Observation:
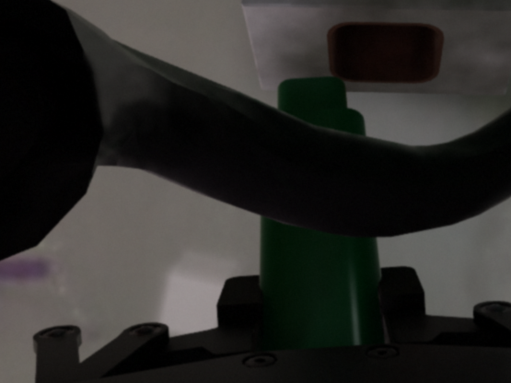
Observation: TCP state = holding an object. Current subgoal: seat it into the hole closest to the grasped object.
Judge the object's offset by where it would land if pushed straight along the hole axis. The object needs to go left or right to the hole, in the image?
Right
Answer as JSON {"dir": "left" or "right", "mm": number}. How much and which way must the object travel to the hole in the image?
{"dir": "right", "mm": 17.3}
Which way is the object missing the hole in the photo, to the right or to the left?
It's missing it to the left.
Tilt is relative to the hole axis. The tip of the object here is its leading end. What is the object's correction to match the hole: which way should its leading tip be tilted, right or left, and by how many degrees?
Right, 6 degrees
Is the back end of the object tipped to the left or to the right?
right
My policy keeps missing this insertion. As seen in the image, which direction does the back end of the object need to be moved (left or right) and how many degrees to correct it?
Left, 6 degrees
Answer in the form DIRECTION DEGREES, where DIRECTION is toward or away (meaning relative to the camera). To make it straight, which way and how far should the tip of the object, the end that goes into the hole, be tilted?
toward 15
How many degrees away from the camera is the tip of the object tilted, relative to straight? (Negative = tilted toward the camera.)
15°
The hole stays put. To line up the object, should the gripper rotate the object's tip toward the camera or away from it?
Rotate the tip 15° toward the camera.
